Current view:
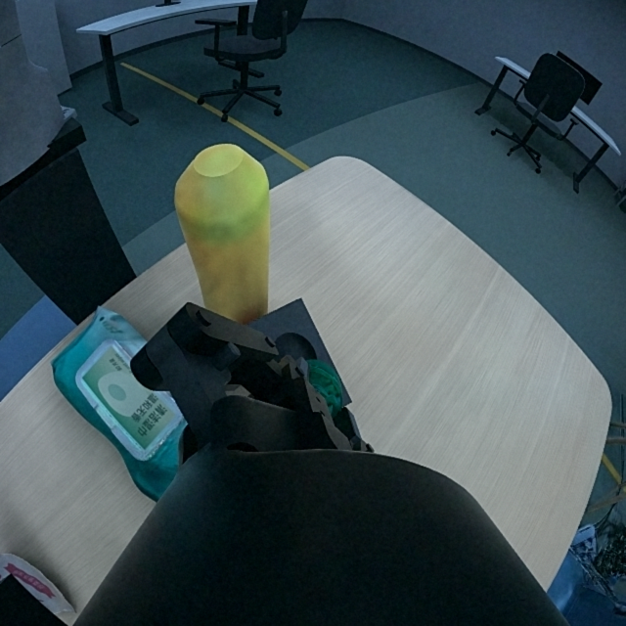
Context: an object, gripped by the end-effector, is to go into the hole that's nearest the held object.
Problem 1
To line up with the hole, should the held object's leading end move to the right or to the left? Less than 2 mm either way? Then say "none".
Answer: Left

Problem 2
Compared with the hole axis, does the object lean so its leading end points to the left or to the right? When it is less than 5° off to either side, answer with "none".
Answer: Right

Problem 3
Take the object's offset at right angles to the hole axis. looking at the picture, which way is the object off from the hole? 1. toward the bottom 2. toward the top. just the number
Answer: 1

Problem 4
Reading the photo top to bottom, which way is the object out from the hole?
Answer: Toward the bottom
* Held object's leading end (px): [316, 385]
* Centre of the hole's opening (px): [293, 358]
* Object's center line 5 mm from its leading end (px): [316, 388]
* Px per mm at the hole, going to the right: 1.4
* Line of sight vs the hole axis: 10°
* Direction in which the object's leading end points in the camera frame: [0.04, -0.07, 1.00]

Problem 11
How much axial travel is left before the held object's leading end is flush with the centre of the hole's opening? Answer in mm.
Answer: Hard to tell when looking along the axis: probably 23 to 46 mm. A look from the side would settle it.
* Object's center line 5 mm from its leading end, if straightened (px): [318, 387]
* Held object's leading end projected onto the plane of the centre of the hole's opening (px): [309, 375]
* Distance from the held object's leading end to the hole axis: 17.0 mm
